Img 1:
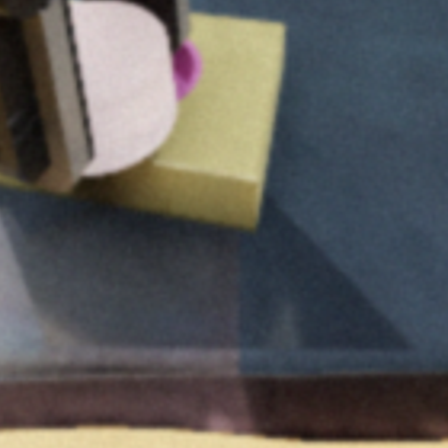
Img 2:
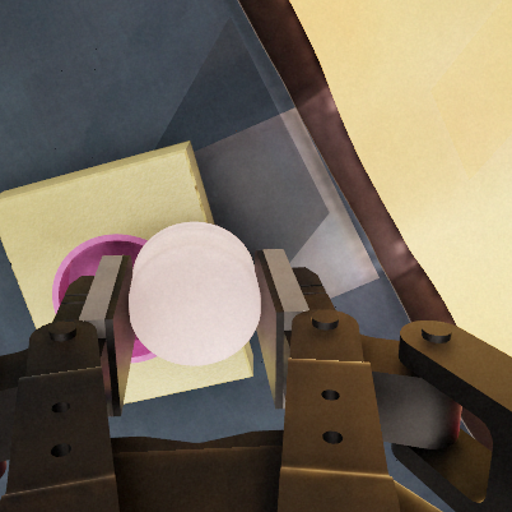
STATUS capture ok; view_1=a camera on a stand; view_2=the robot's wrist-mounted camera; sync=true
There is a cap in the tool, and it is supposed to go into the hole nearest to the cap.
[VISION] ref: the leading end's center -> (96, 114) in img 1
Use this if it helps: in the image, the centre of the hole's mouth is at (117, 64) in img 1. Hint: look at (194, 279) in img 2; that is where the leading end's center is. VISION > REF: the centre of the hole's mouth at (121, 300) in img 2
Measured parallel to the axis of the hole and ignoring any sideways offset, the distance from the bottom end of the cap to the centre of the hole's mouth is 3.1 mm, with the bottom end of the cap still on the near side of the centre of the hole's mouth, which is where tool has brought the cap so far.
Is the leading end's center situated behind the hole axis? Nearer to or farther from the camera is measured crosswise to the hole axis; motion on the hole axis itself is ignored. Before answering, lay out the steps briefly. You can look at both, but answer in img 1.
Img 1: leading end at (96, 114), hole at (117, 64)
Img 2: leading end at (194, 279), hole at (121, 300)
Let g be the gap along the axis, d the offset away from img 1's camera, and s the offset to the right in img 1
s ≈ -5.0 mm
In img 1 it looks -9.3 mm out along the axis: 0.83 g + 0.56 d + 0.01 s = -9.3
In img 2 it looks 14.7 mm across the axis (right is positive): -0.49 d - 0.87 s = 14.7
Solving: g = 3.1 mm, d = -21.1 mm
=> No

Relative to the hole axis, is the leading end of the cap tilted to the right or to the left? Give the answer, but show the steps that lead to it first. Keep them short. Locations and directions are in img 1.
Leading end at (96, 114)
10 mm back along its center line: (89, 73)
If it were straight, that would be at (93, 71)
The difference has a component of 4.7 px to the left
At about 5.25 px/mm, that's 4.7 / 5.25 = 0.9 mm
Its back end leans asin(0.9 / 10) = 5° that way, so its leading end points to the right
=> Right

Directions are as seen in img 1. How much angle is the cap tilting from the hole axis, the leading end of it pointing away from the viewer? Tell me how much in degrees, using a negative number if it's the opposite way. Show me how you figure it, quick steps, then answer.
If it were straight, the cap would be seen about 52° from end-on
It's seen about 49° from end-on
Its back end leans 52 - 49 = 3° toward the viewer, so its leading end points away from the viewer
=> 3
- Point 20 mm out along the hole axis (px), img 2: (105, 335)
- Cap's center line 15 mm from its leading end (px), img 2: (194, 306)
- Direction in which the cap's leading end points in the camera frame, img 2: [-0.04, -0.34, 0.94]
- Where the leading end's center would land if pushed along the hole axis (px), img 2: (195, 275)
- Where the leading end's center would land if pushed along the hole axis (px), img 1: (96, 127)
